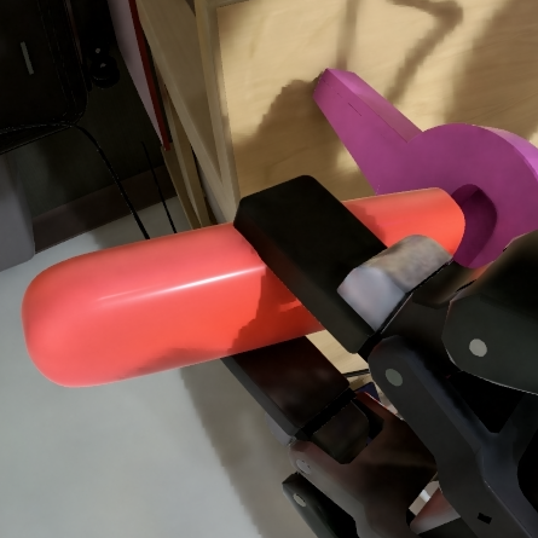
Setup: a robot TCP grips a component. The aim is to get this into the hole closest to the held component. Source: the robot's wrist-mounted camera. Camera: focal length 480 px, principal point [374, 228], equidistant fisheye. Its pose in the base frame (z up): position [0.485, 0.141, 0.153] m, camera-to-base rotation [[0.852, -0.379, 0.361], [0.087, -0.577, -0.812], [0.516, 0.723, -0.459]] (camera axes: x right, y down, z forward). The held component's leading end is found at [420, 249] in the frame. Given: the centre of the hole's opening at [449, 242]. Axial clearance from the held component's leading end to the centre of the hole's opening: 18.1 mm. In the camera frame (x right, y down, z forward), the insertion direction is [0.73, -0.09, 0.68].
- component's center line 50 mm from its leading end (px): [272, 285]
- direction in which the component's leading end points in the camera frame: [0.76, -0.15, 0.63]
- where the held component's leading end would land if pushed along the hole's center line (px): [456, 243]
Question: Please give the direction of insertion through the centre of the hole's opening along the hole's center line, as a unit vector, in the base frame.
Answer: [0.90, -0.44, 0.00]
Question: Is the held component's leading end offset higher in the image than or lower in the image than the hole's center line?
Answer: lower
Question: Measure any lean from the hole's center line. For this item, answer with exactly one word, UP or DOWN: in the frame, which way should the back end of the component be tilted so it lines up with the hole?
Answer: UP
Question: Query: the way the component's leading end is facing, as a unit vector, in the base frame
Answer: [0.93, -0.36, 0.00]
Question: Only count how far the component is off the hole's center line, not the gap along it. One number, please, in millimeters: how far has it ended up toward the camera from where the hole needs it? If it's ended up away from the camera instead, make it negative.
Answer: +2.7 mm
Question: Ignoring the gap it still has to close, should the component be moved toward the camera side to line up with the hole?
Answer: No
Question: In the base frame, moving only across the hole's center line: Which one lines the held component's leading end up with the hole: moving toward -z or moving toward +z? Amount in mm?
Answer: -z, 2.1 mm
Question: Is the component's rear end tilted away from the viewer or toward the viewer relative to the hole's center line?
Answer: away
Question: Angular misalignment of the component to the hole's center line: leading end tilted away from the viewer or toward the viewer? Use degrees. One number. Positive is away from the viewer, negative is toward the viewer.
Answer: -4
